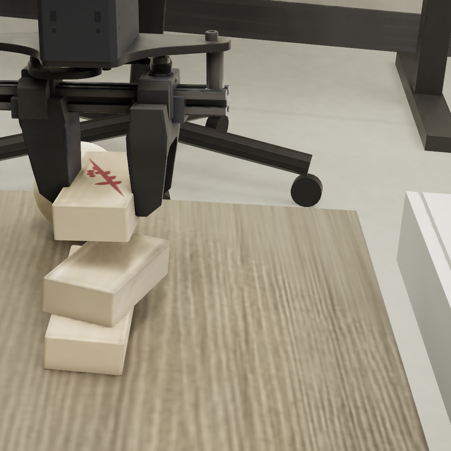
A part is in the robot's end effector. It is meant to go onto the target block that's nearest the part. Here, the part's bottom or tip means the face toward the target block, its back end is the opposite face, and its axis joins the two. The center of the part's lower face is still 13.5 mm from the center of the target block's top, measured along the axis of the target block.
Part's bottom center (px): (107, 211)
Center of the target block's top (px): (109, 257)
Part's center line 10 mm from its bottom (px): (105, 188)
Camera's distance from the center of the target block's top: 62.3 cm
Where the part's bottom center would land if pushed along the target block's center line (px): (105, 243)
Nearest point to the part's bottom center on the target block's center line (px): (111, 225)
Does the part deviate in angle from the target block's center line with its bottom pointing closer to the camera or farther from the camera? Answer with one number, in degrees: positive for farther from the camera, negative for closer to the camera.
0
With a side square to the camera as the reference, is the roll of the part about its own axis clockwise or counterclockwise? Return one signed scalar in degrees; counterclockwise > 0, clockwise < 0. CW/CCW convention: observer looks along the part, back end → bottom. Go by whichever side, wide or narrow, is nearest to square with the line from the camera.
-13
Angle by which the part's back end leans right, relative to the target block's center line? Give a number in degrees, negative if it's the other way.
-7
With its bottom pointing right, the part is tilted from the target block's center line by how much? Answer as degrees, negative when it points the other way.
7
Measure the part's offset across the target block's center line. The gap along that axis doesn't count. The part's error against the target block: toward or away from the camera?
Away
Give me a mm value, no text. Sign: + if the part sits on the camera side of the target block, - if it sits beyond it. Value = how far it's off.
-15
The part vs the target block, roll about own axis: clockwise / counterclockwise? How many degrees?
11° counterclockwise
